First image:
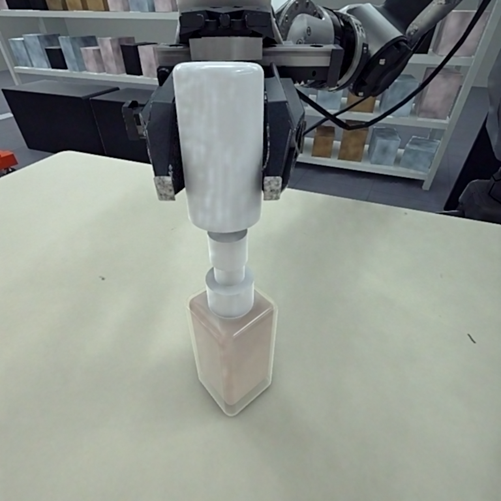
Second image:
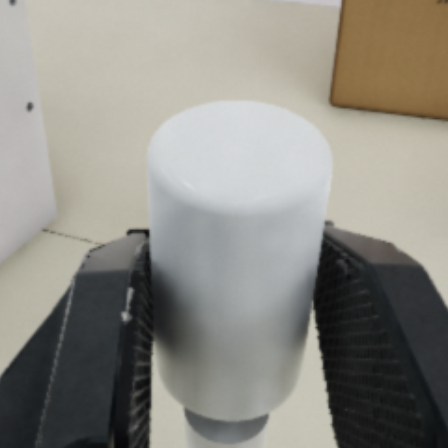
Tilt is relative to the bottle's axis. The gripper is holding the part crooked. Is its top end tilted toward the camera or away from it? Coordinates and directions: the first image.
away

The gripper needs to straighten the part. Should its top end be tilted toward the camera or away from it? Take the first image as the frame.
toward

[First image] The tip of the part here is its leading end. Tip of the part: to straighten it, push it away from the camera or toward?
Away

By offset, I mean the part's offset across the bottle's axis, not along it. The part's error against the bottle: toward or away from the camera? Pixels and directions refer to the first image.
Toward
